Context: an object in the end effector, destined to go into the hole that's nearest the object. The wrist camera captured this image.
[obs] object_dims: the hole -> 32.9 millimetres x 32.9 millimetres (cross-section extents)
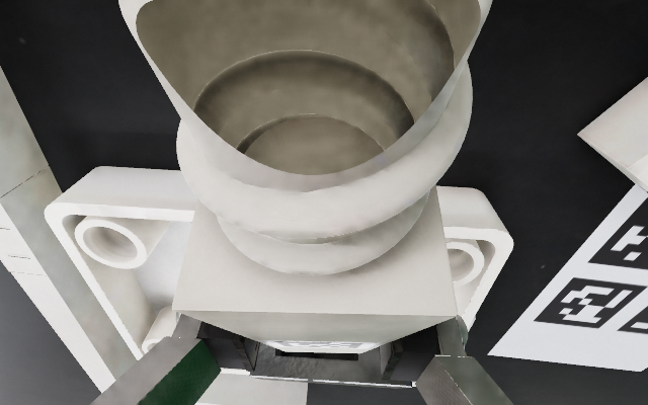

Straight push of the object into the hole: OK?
Not yet. Tilt the object's rear end 4° up in the image, pivoting on its leading end. Turn it 2° clockwise, as seen from its rear end. Move the object 2 mm left. Then slide it straight in.
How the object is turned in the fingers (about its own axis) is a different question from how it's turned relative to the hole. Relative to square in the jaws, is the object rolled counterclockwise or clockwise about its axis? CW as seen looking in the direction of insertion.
counterclockwise
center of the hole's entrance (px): (319,314)
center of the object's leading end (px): (323,312)
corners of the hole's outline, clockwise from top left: (284,274), (358,278), (358,361), (274,355)
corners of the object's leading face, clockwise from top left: (290,274), (359,276), (362,353), (284,351)
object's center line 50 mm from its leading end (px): (322,282)
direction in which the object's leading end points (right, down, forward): [0.01, 0.47, 0.88]
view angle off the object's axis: 8°
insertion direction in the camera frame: [0.00, 0.52, 0.85]
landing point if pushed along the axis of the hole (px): (323,314)
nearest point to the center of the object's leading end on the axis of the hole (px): (319,312)
